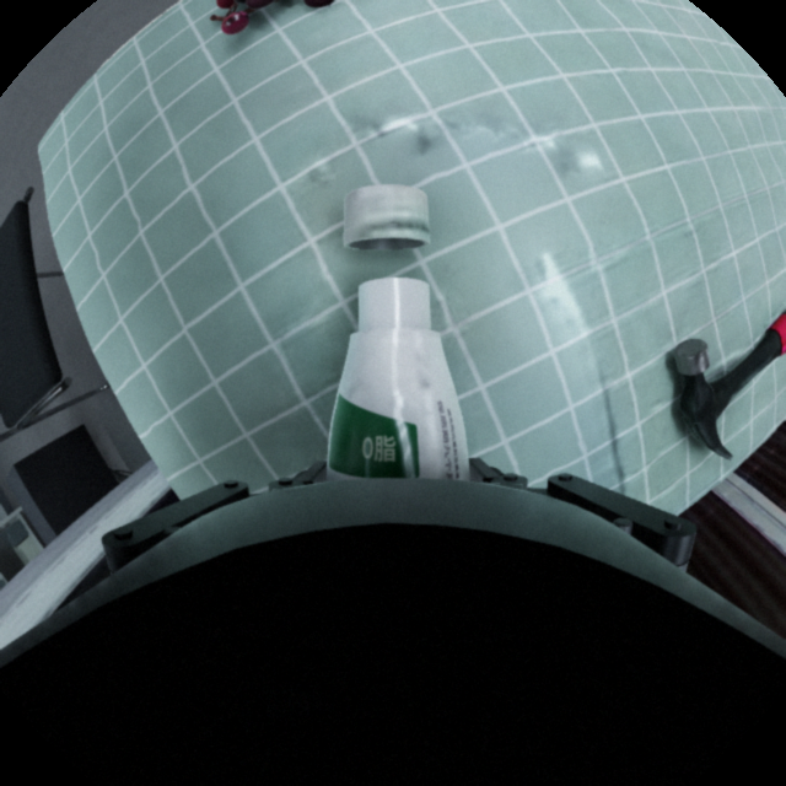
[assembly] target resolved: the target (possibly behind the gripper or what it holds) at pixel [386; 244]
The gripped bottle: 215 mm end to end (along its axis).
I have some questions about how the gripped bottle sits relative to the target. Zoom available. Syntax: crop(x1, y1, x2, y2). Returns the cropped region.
crop(180, 120, 580, 520)
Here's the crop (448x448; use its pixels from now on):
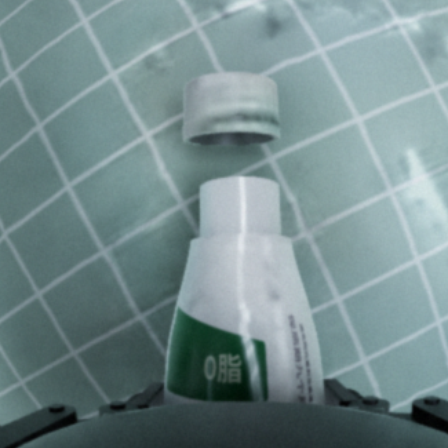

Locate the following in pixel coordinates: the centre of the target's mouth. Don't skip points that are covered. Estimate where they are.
[231, 139]

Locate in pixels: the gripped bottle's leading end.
[239, 187]

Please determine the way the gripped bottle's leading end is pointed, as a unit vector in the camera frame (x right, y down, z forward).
[-0.02, -1.00, -0.05]

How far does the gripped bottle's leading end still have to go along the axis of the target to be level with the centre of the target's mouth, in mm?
19.5 mm

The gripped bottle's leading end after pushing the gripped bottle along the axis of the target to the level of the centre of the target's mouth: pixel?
[238, 137]

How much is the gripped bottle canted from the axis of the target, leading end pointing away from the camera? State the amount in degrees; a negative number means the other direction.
14

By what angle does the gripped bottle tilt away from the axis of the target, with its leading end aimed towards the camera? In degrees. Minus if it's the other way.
-14

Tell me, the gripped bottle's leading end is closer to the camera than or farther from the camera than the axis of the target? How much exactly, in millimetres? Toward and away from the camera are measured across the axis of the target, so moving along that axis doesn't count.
Can't tell exactly from this view: probably between 12.0 mm closer and 4.0 mm farther. A closer look or another angle would help.
